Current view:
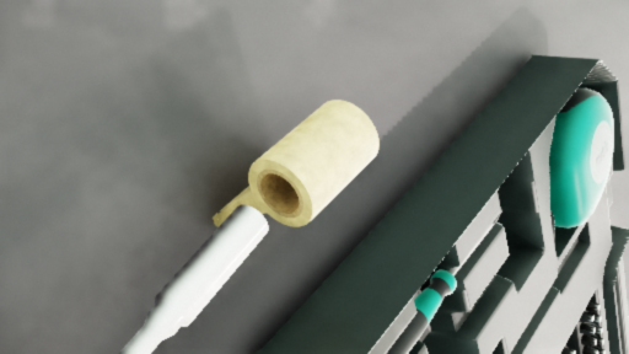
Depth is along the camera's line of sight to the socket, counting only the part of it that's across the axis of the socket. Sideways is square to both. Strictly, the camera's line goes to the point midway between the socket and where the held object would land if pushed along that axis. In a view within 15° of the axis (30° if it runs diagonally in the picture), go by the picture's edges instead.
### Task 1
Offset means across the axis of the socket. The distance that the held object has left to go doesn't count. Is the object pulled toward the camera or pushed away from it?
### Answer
pushed

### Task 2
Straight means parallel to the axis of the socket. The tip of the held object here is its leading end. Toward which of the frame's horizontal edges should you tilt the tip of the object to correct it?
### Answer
Toward the bottom edge

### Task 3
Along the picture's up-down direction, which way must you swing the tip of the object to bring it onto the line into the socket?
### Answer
Downward
